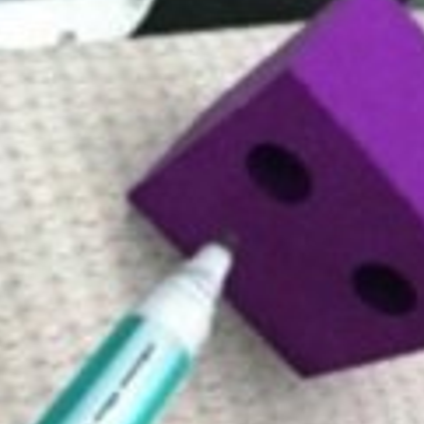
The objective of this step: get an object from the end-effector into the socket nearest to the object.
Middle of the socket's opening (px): [278, 174]
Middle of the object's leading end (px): [231, 235]
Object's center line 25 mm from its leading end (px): [179, 309]
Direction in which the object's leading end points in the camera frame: [0.56, -0.53, 0.64]
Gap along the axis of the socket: 26.2 mm
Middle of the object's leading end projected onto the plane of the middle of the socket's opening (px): [286, 163]
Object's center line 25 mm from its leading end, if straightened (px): [168, 315]
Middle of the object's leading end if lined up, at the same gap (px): [223, 245]
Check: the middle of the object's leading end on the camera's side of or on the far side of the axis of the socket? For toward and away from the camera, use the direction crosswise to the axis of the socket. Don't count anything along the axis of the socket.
Camera's side
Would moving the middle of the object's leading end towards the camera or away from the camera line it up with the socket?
Away
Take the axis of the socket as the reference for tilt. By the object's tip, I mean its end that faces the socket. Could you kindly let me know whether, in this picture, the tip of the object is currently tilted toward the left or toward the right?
The tip is tilted toward the left.
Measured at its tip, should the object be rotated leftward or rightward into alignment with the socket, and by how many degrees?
Rightward, 2°
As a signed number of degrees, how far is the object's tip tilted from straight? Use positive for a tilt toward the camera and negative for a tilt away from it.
-10°
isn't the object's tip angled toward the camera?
no
